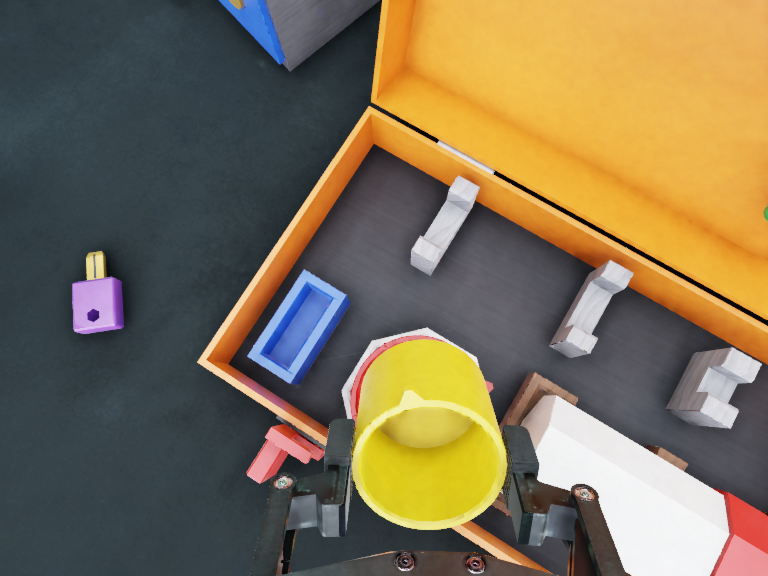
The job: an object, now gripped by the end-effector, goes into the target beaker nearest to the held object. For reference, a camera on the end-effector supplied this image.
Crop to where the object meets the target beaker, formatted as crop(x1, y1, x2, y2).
crop(290, 290, 560, 560)
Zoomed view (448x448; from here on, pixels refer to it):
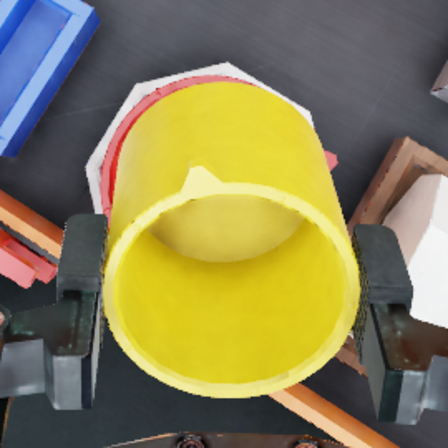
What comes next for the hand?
Swing the object's tail end 31° up in the image, pivoting on its leading end. Move the object 2 mm left and 3 mm down in the image. Then guide it straight in.
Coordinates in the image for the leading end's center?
[221, 176]
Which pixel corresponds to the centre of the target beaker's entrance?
[211, 186]
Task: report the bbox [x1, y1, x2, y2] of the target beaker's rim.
[111, 85, 313, 291]
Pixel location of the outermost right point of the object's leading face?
[326, 176]
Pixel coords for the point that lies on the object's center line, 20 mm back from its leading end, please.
[225, 225]
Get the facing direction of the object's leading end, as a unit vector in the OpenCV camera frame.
[0.03, -0.33, 0.94]
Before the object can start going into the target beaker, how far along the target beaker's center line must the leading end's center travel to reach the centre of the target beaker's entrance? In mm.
Can't tell exactly when looking along the axis: about 0 to 21 mm. A side view would settle it.
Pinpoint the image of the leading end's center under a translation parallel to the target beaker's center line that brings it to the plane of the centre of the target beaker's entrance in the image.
[218, 176]
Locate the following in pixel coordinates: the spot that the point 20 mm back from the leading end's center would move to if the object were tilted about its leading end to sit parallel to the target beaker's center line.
[225, 176]
